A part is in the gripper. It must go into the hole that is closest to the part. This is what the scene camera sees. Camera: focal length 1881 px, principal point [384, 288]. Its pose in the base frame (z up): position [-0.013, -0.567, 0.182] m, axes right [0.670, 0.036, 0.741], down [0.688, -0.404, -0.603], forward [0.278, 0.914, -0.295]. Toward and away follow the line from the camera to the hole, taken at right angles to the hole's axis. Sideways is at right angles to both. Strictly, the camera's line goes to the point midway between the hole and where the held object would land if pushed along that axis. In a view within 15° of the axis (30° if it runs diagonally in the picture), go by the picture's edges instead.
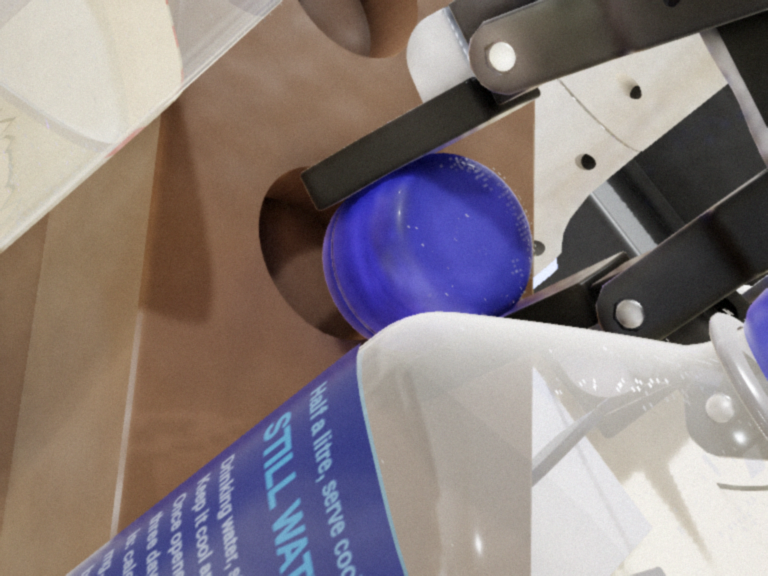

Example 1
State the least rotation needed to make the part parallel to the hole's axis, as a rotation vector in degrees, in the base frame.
[-10, 3, 1]

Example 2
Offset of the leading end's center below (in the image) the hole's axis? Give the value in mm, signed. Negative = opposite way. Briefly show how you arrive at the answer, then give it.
Leading end at [392, 271], hole at [334, 253]
Gap along the axis ≈ 8.5 mm
Pushed straight in, it lands at [361, 288]
Its miss has a component of 43.7 px toward the bottom of the picture
Scale that way ≈ 5.8 px/mm
Offset = 43.7 / 5.8 = 7.5 mm
So: 7.5

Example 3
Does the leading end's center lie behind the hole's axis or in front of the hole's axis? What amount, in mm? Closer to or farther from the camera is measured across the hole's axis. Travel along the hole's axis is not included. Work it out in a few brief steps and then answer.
Leading end at [392, 271], hole at [334, 253]
Gap along the axis ≈ 8.5 mm
Pushed straight in, it lands at [361, 288]
Its miss has a component of 6.3 px away from the viewer
Scale that way ≈ 4.07 px/mm
Offset = 6.3 / 4.07 = 1.5 mm
So: Behind, 1.5 mm

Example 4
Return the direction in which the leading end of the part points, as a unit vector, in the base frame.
[0.05, 0.62, -0.79]

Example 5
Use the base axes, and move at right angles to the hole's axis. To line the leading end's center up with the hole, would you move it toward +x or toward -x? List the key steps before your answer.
Move toward the bottom of the picture ≈ -7.5 mm, along [0.93, -0.32, -0.17]
Move away from the viewer ≈ -1.5 mm, along [0.36, 0.82, 0.44]
x: -7.5 × 0.93 + -1.5 × 0.36 = -7.5 mm
So: -x

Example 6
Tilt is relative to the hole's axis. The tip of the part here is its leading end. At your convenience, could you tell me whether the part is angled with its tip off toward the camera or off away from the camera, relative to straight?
Away

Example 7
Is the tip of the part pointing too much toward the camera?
No
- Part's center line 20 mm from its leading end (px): [458, 238]
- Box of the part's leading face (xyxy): [318, 190, 463, 354]
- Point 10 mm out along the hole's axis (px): [370, 232]
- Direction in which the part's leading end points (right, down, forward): [-0.53, 0.26, 0.81]
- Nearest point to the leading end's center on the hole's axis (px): [365, 235]
